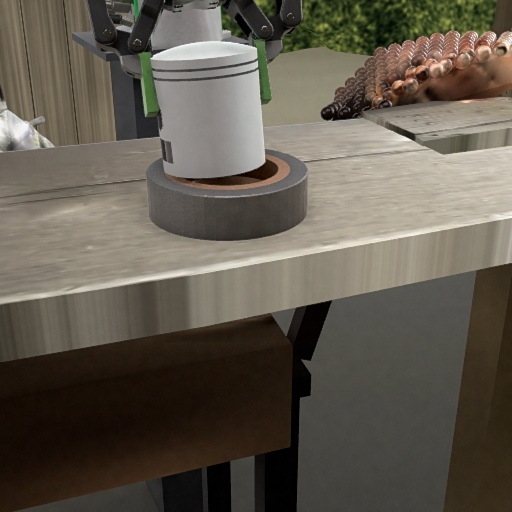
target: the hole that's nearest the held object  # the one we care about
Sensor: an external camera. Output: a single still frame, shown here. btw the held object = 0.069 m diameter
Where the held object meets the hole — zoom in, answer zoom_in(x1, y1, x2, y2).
zoom_in(70, 0, 320, 250)
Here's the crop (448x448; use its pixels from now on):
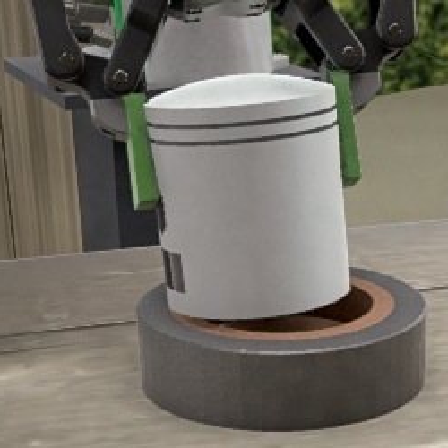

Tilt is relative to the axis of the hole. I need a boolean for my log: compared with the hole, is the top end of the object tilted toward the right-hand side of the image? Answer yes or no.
no

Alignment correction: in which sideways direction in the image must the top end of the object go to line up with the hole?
Right

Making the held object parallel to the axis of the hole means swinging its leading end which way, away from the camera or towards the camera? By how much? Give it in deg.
4 deg away

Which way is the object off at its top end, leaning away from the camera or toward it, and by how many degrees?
Away from the camera, 4°

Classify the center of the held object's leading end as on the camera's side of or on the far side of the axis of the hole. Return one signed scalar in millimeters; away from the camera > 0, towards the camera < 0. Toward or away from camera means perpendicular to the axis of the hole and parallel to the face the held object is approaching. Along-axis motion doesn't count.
-0.7

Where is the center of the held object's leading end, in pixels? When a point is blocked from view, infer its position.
(259, 294)

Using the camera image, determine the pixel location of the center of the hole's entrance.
(282, 302)

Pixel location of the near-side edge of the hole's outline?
(283, 332)

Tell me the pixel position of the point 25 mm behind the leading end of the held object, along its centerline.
(252, 229)

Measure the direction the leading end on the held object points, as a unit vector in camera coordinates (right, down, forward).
[0.08, 0.93, 0.36]

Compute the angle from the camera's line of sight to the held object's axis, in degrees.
76

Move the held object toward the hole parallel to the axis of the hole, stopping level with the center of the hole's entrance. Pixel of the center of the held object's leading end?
(259, 303)

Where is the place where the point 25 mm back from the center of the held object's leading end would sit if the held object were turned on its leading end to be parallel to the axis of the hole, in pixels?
(257, 229)
